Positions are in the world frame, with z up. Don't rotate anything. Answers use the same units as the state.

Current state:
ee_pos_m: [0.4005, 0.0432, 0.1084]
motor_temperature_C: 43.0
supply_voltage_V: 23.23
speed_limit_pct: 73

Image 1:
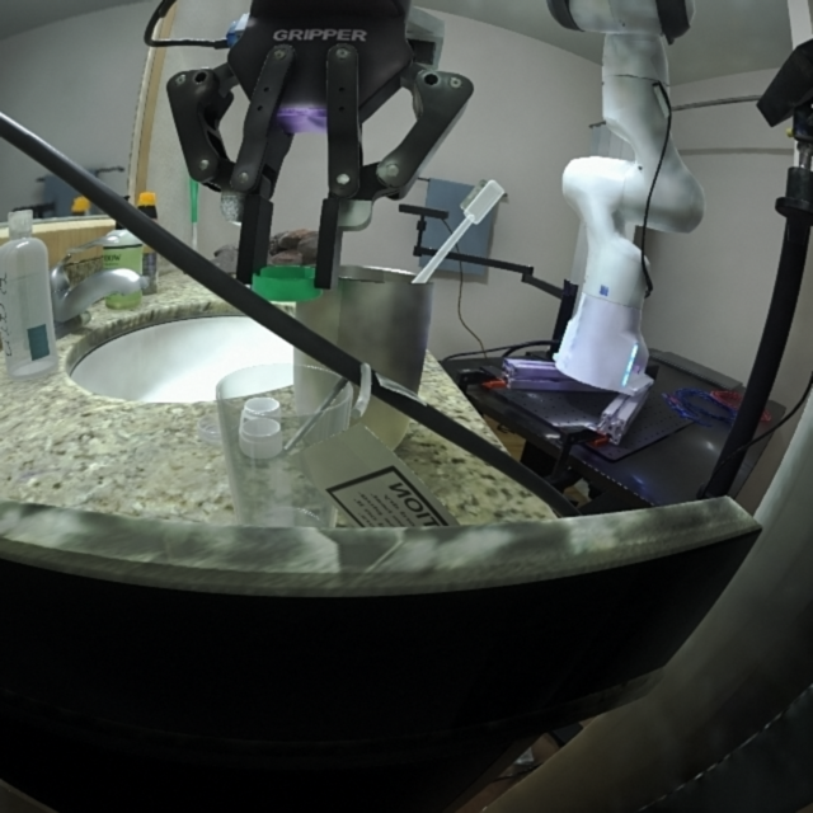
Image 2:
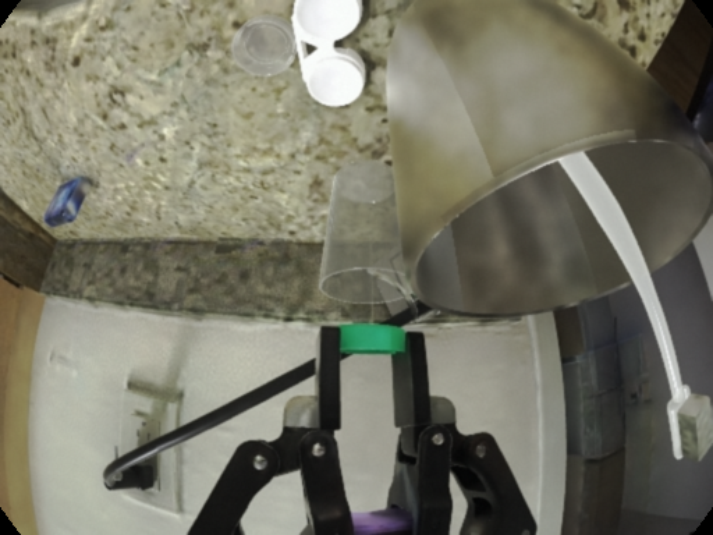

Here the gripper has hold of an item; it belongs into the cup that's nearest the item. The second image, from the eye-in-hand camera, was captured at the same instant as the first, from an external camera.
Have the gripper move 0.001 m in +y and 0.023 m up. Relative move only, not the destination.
[0.0000, 0.0010, 0.0230]
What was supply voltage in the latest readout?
23.23 V
